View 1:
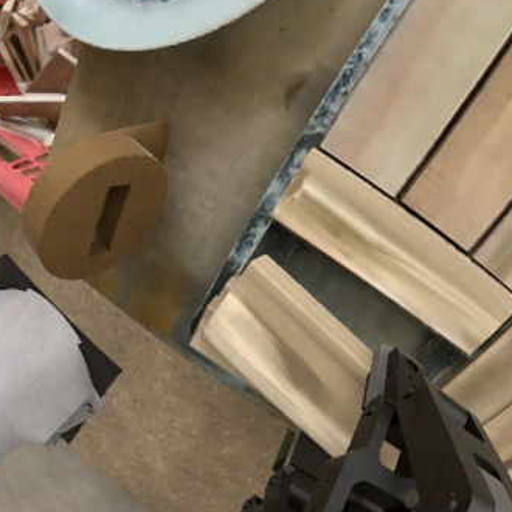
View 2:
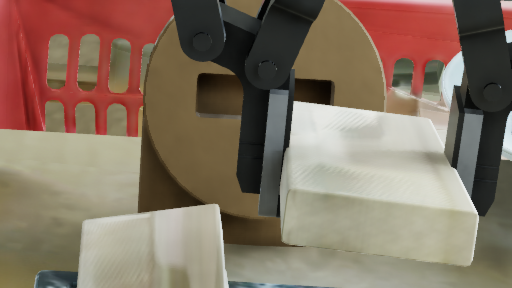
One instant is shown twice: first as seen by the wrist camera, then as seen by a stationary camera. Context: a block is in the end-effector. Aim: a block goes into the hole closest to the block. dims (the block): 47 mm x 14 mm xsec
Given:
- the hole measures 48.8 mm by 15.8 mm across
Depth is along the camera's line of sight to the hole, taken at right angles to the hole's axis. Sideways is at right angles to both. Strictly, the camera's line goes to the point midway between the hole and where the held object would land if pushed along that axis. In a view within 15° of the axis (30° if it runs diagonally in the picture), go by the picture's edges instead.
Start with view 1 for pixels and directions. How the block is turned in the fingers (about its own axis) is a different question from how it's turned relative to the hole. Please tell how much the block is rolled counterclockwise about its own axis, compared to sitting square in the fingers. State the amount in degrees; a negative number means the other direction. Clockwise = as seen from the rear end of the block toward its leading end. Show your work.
Across its leading end, its midline runs from (207, 328) to (259, 256)
Square in the fingers, that would run from (208, 327) to (258, 256)
So it's rolled about 2° clockwise
=> -2
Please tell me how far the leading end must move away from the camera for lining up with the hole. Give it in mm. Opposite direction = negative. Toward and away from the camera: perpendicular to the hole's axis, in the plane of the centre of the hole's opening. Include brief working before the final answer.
Leading end at (231, 295), hole at (108, 221)
Gap along the axis ≈ 84.4 mm
Pushed straight in, it lands at (122, 184)
Its miss has a component of 17.0 px towards the camera
Scale that way ≈ 1.09 px/mm
Offset = 17.0 / 1.09 = 15.6 mm
=> 15.6
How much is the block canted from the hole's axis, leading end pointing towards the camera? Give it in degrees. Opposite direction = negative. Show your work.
If it were straight, the block would be seen about 74° from end-on
It's seen about 78° from end-on
Its rear end leans 78 - 74 = 4° away from the camera, so its leading end points towards the camera
=> 4
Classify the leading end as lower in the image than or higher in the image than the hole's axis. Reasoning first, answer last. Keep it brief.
Leading end at (231, 295), hole at (108, 221)
Gap along the axis ≈ 84.4 mm
Pushed straight in, it lands at (122, 184)
Its miss has a component of 35.4 px up in the image
Scale that way ≈ 1.87 px/mm
Offset = 35.4 / 1.87 = 18.9 mm
=> higher
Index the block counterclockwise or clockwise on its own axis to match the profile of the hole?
counterclockwise
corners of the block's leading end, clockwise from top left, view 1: (251, 260), (267, 252), (215, 323), (199, 333)
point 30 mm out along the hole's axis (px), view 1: (139, 256)
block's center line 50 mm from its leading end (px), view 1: (315, 374)
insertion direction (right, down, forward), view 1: [-0.72, -0.66, 0.22]
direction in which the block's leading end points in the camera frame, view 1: [-0.72, -0.67, 0.15]
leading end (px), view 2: (354, 130)
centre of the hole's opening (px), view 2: (265, 98)
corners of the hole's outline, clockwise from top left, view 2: (197, 72), (335, 80), (332, 124), (195, 117)
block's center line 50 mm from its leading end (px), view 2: (361, 158)
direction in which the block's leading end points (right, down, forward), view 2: [0.01, -0.17, 0.99]
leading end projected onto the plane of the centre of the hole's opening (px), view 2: (333, 105)
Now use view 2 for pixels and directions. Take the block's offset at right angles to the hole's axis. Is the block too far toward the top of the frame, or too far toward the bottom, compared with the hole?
Too far toward the bottom
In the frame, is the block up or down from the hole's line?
It's down from the line in the frame.
